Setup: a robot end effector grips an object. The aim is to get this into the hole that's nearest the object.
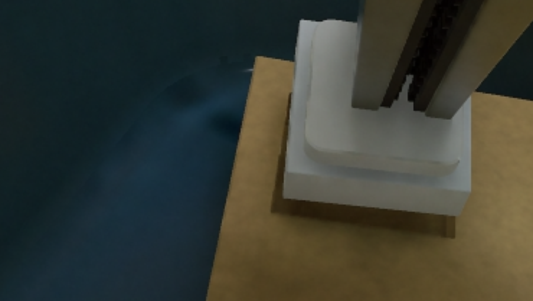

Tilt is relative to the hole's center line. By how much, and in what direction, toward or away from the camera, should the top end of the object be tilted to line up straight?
17° away from the camera
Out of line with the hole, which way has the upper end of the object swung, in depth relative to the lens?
Toward the lens
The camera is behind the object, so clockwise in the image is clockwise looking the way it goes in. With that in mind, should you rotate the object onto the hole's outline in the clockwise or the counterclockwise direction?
Rotate it in the clockwise direction.
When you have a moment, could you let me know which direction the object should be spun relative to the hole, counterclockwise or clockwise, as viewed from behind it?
Clockwise
